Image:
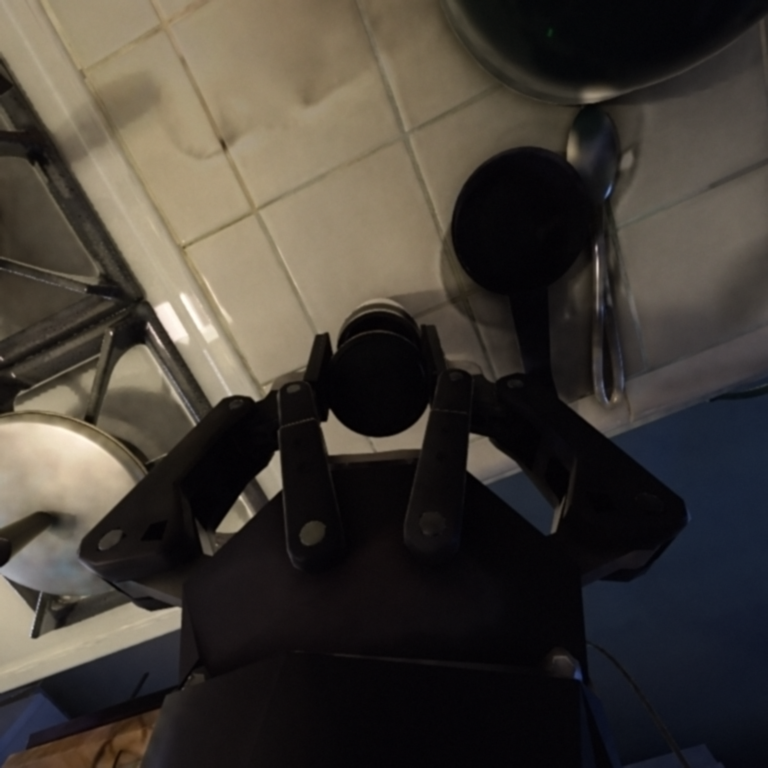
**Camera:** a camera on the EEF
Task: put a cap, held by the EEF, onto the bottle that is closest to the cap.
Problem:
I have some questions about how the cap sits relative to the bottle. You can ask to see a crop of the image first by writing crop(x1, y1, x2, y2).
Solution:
crop(300, 280, 490, 470)
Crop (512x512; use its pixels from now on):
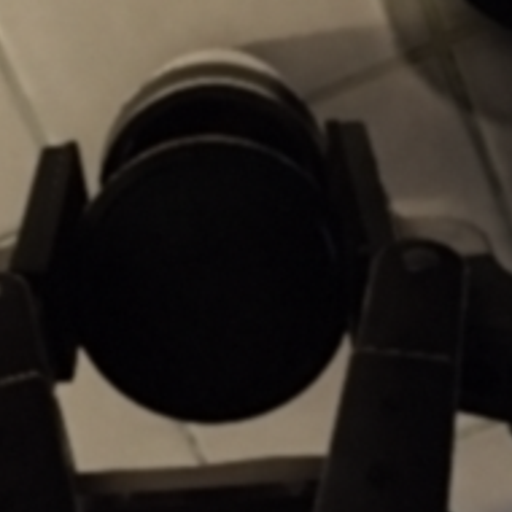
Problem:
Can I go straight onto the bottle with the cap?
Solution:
Not yet. Tilt the cap's tail end 4 deg down in the image, pivoting on its leading end. Move the cap 10.4 mm up in the image. Then slide it straight on.
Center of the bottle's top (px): (214, 201)
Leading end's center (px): (212, 270)
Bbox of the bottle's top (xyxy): [98, 83, 330, 312]
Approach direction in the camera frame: [0.00, -0.27, 0.96]
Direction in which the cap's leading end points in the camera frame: [0.01, -0.21, 0.98]
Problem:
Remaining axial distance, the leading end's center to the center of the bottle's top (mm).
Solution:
Unclear from nearly end-on: about 2 to 19 mm. A look from the side would help.
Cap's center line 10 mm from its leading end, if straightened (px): (211, 287)
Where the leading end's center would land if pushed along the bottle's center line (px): (212, 261)
